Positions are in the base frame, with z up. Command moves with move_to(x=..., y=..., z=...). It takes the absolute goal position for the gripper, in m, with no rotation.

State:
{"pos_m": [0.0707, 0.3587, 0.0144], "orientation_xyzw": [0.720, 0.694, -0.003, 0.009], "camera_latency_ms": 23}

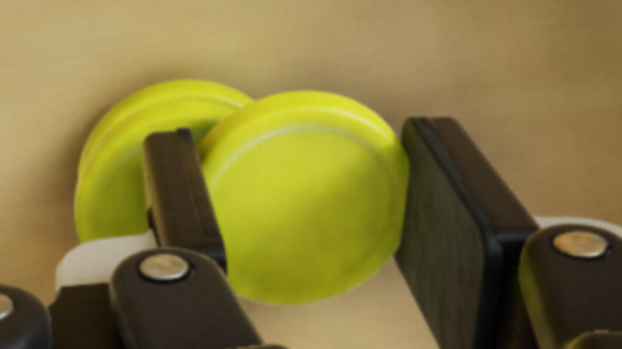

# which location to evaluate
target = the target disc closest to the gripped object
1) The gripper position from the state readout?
[0.0707, 0.3587, 0.0144]
